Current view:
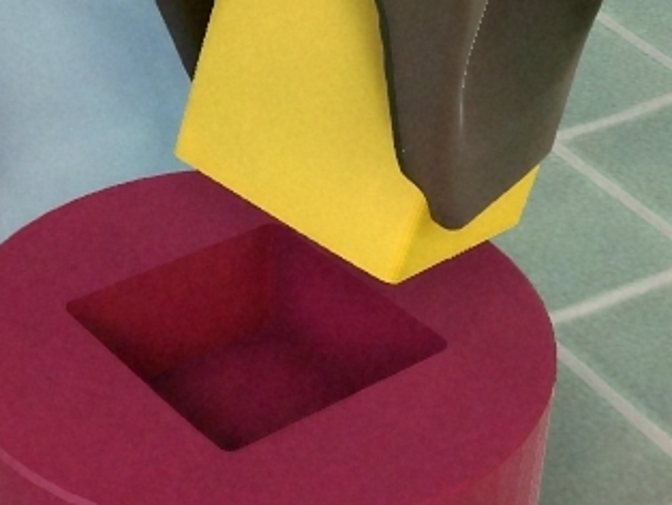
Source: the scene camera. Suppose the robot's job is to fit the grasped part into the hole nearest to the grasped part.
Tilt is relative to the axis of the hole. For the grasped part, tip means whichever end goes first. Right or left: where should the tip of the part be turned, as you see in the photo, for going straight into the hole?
right
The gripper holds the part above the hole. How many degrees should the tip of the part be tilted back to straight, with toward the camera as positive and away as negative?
-8°
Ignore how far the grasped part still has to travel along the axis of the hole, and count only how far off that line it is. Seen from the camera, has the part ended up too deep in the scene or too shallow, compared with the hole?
Too deep
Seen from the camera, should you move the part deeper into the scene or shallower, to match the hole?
Shallower
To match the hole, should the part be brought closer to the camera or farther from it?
Closer
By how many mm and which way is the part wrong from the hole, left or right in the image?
11.5 mm right
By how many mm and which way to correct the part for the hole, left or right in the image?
11.5 mm left
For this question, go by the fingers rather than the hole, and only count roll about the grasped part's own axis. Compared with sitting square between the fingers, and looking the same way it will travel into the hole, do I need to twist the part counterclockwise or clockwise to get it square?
clockwise
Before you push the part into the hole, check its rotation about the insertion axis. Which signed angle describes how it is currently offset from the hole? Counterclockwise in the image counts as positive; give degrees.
+16°
